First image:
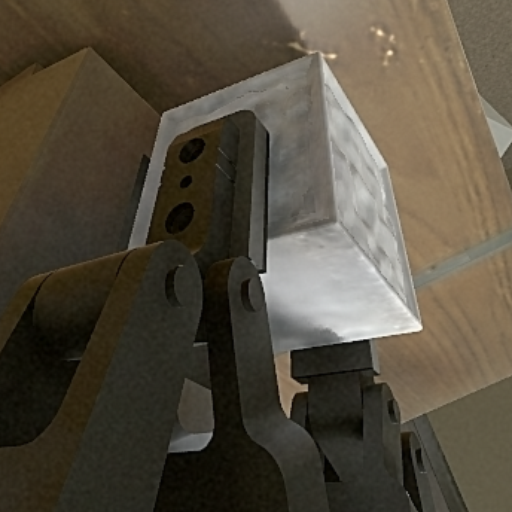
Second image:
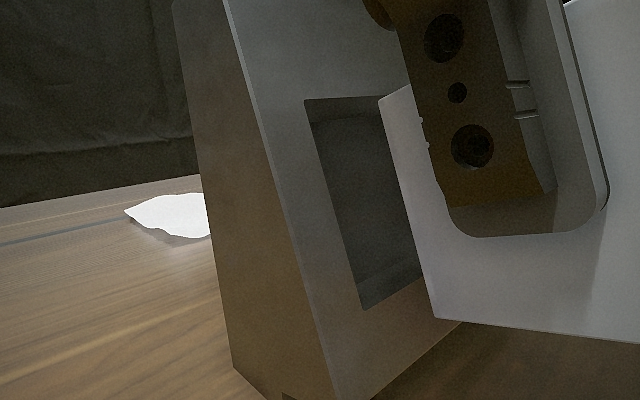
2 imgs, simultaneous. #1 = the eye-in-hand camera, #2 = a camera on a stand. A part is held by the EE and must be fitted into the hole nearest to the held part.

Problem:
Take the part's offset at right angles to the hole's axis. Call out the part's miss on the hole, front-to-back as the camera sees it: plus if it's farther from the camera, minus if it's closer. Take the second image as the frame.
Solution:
+9.3 mm
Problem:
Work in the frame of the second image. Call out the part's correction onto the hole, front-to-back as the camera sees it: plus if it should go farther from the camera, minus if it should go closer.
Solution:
-9.3 mm
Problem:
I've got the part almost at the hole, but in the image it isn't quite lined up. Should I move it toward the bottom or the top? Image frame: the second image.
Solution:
top
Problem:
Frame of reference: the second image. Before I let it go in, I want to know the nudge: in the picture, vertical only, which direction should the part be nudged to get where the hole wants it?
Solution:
Up
